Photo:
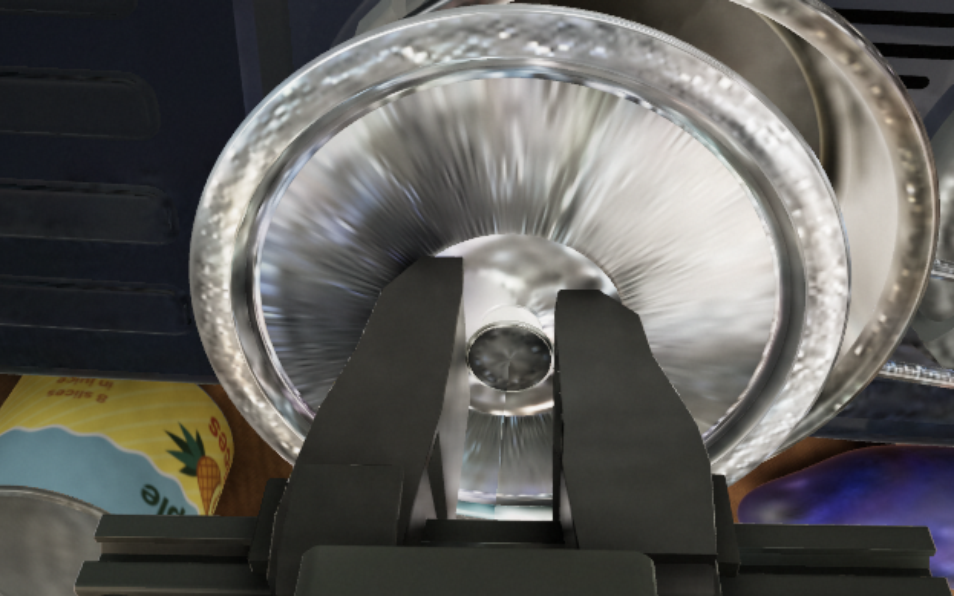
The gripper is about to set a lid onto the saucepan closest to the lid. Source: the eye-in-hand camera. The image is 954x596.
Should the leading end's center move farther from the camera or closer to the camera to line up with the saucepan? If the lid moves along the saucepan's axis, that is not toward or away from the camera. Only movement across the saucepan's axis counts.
Closer

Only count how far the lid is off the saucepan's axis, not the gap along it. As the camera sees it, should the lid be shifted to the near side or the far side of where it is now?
the near side

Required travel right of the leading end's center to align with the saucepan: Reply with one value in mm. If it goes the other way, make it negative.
13.7

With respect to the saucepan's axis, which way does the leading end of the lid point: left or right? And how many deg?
1° right

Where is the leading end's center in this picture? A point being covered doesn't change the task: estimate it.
(512, 317)

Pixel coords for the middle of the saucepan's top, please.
(599, 281)

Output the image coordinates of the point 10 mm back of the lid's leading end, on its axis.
(509, 357)

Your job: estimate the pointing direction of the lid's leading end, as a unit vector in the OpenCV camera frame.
[0.07, -0.59, 0.80]

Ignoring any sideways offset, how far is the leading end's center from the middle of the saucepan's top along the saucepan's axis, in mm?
0.9 mm

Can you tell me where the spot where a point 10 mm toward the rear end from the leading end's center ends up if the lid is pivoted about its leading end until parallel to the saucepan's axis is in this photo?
(510, 357)

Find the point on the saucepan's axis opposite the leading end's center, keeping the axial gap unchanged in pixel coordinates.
(600, 284)

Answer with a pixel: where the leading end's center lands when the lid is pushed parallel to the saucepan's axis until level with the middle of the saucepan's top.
(512, 314)

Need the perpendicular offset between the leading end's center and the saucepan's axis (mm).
14.9
